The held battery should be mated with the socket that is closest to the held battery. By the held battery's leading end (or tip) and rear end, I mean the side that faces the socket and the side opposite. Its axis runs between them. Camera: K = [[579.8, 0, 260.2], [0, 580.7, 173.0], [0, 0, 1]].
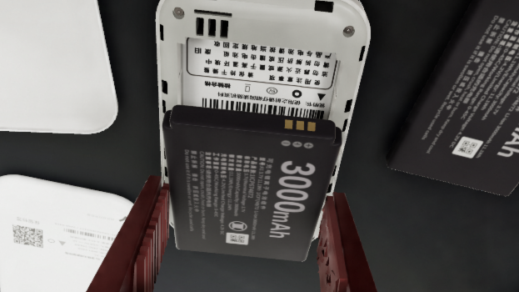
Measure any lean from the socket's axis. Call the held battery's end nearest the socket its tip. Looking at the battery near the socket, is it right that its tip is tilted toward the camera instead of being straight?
Yes

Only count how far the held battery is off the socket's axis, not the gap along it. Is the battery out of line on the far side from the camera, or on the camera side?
On the far side from the camera, 4.8 mm.
